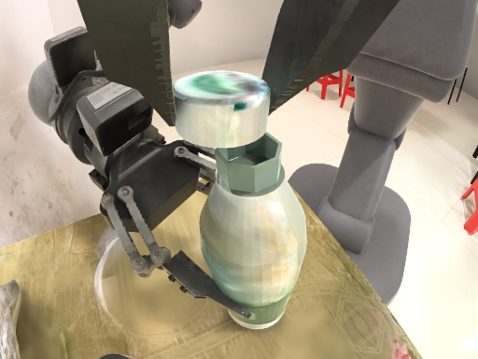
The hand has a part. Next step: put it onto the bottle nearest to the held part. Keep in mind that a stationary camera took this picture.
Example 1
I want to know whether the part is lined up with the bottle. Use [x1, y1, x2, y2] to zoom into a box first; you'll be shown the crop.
[140, 10, 340, 210]
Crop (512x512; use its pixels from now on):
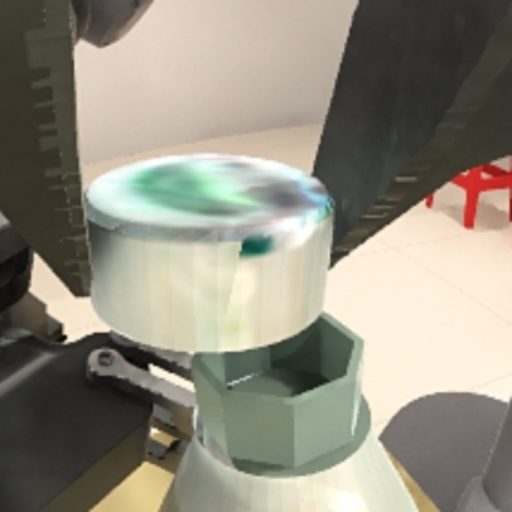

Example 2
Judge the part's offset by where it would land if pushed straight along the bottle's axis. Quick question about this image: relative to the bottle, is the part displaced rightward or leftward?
It's displaced leftward.

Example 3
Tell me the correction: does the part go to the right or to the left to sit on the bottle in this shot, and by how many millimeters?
To the right, 9.0 millimeters

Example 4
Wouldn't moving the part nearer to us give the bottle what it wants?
No

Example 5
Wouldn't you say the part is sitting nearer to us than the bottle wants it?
Yes

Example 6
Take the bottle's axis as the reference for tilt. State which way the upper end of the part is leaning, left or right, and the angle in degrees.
Right, 6 degrees

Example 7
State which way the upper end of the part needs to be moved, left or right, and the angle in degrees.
Left, 6 degrees
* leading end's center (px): [207, 290]
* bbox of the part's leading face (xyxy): [91, 243, 324, 356]
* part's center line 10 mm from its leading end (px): [207, 218]
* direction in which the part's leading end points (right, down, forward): [-0.04, 0.74, 0.67]
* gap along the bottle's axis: 11.2 mm
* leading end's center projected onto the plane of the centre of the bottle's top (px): [215, 360]
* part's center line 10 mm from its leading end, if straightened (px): [199, 219]
